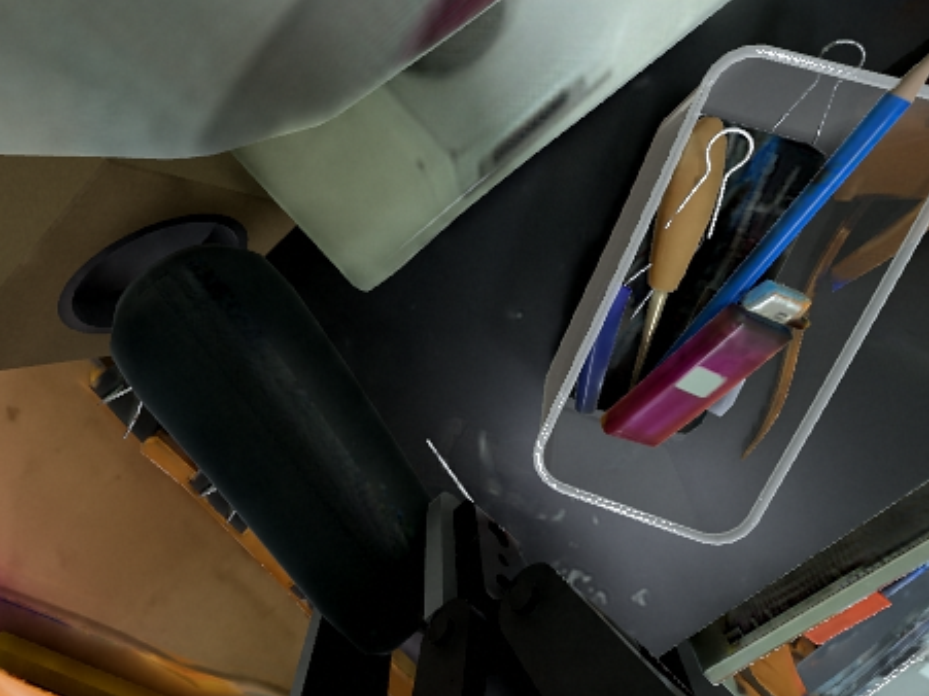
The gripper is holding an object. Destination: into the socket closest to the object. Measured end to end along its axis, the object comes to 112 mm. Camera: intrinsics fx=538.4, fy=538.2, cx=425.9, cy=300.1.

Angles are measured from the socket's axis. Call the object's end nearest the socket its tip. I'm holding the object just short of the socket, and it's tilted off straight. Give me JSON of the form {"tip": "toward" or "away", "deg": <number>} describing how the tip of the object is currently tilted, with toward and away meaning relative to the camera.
{"tip": "away", "deg": 7}
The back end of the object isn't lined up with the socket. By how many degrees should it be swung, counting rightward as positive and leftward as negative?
-4°
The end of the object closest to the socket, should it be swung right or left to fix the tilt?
It should be swung right.
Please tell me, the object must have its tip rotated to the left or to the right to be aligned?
To the right.
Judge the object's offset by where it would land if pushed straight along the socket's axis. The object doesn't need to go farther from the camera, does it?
Yes, it does.
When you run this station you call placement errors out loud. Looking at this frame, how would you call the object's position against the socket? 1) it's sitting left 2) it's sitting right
2
